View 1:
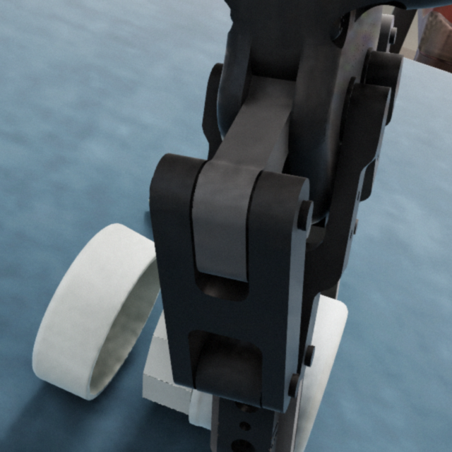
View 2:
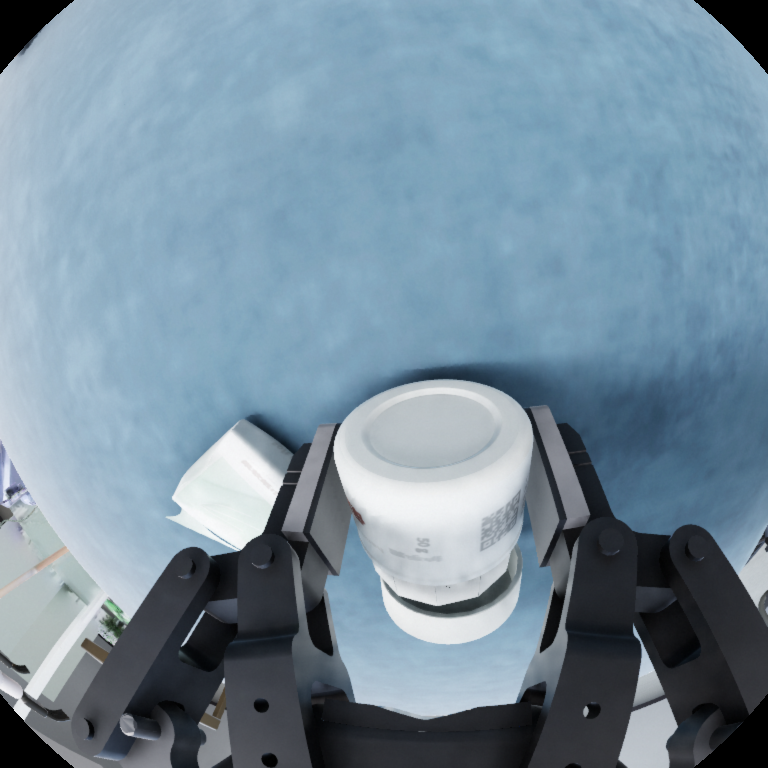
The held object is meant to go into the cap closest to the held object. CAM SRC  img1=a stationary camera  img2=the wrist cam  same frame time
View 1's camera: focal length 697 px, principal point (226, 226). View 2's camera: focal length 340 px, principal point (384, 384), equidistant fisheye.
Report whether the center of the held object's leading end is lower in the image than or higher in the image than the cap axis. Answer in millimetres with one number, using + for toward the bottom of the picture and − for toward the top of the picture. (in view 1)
-4.8
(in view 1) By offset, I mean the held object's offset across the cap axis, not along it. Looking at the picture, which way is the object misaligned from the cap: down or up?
Up
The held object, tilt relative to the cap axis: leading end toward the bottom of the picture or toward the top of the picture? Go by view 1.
down
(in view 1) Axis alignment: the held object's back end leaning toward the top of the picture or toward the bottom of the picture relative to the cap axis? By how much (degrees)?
up, 7 deg
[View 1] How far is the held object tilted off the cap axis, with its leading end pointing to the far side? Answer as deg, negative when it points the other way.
+5
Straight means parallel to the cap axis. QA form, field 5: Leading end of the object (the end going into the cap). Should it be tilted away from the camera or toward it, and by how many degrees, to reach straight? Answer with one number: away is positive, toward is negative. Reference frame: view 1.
-5°
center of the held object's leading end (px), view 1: (173, 328)
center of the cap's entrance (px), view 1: (130, 323)
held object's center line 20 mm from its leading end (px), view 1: (234, 349)
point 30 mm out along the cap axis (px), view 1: (216, 367)
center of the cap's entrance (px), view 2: (451, 559)
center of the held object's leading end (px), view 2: (442, 543)
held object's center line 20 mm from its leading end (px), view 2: (438, 503)
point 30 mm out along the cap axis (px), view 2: (449, 496)
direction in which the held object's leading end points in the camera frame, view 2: [0.16, 0.88, 0.44]
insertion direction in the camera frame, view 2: [0.12, 0.94, 0.32]
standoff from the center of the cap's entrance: 12.9 mm
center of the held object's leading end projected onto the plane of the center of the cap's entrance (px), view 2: (442, 567)
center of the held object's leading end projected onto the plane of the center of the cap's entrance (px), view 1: (137, 309)
